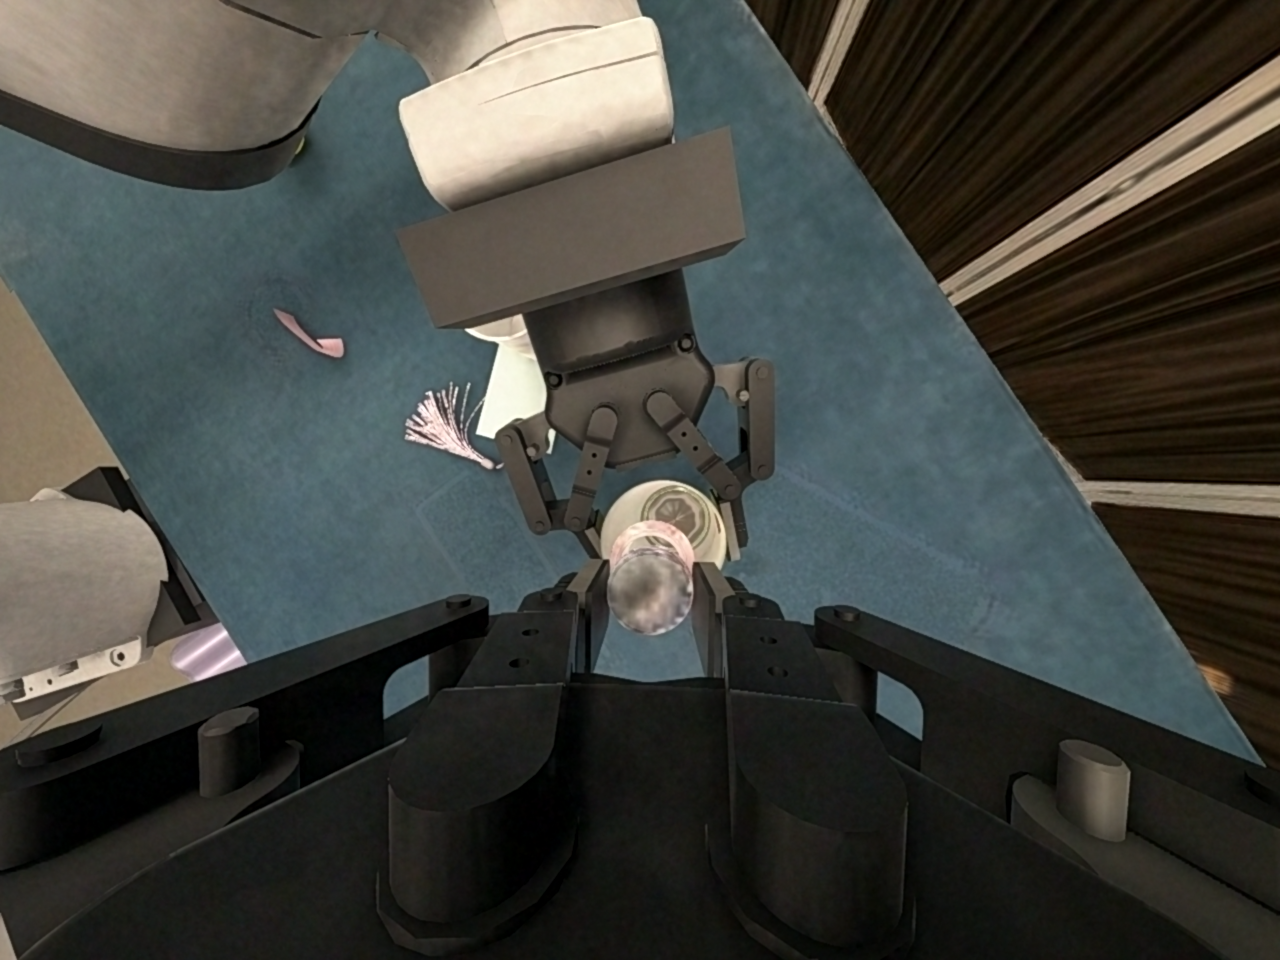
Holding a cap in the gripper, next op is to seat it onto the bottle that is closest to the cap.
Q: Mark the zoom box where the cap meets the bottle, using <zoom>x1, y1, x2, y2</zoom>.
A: <zoom>540, 500, 710, 670</zoom>
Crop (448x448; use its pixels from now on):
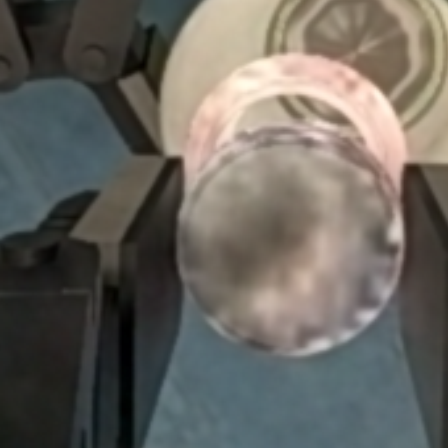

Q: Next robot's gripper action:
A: Tilt the cap's rear end 2° left, pivoting on its leading end. Shift the cap 1.3 mm left and 5.3 mm toward the camera. Then push it straight on.
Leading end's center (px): (293, 228)
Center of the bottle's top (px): (290, 175)
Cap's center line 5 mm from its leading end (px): (292, 240)
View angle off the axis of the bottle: 14°
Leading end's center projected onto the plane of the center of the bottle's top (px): (294, 216)
